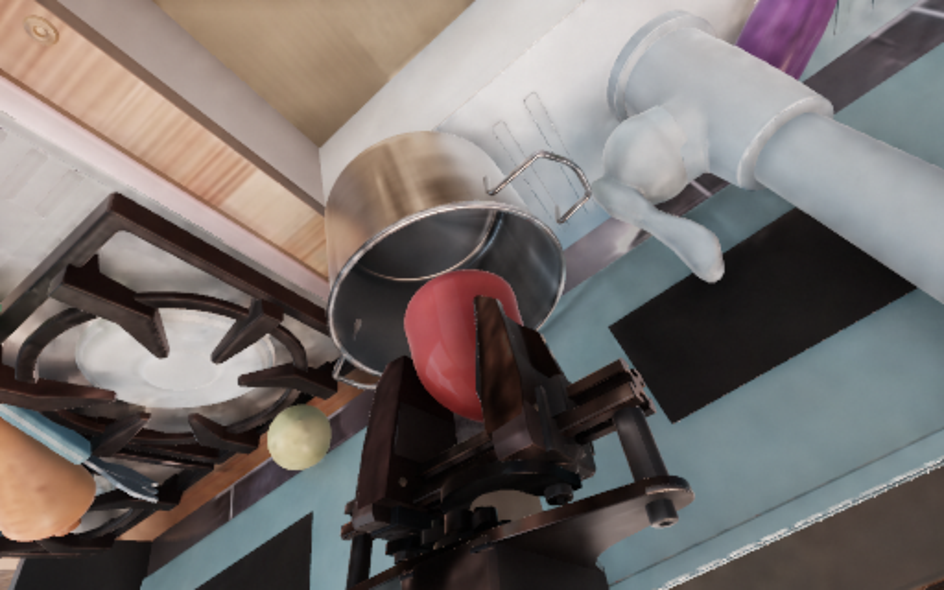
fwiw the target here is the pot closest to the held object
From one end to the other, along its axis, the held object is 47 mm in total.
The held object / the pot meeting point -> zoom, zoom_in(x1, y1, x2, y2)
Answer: zoom_in(120, 40, 560, 480)
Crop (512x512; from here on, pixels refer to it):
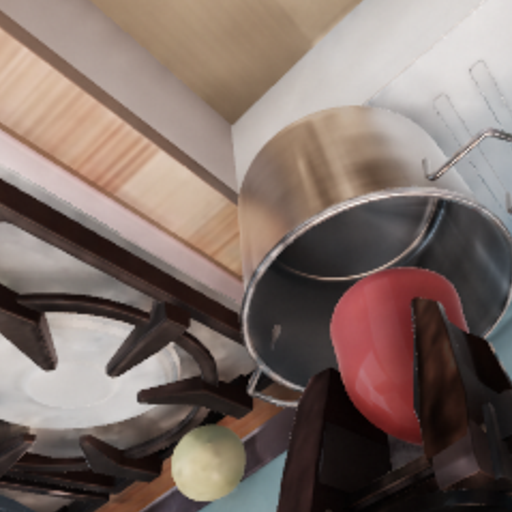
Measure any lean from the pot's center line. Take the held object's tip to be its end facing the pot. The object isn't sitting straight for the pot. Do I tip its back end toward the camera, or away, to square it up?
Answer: Toward
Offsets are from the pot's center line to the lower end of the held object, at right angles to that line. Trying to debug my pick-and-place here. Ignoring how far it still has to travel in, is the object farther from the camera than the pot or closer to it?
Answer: Closer
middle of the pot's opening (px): (389, 313)
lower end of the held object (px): (389, 310)
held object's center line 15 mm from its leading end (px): (403, 347)
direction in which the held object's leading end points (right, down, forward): [-0.30, -0.73, 0.62]
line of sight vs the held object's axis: 53 deg
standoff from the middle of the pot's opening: 2.5 mm
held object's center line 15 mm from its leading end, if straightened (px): (403, 345)
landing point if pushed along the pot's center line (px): (387, 304)
